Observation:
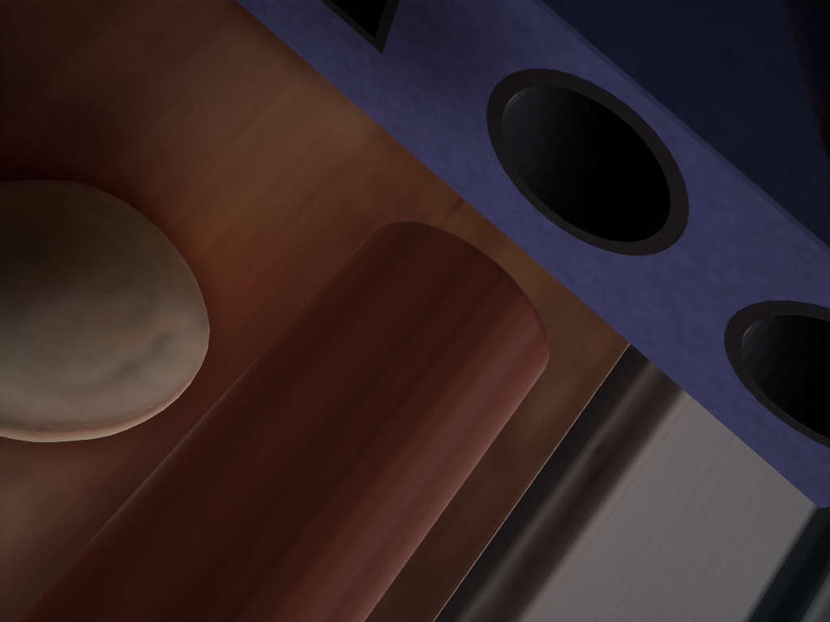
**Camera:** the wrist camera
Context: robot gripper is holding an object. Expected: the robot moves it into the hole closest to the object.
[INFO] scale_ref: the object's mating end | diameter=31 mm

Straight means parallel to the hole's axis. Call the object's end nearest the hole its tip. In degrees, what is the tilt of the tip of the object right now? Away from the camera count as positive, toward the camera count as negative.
+5°

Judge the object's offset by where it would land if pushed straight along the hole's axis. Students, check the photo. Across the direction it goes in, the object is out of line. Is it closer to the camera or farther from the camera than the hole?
Closer

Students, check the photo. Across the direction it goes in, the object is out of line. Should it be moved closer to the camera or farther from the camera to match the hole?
Farther

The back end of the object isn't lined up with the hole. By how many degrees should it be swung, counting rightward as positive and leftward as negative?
-2°

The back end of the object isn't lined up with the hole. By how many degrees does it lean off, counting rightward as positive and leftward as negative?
+2°
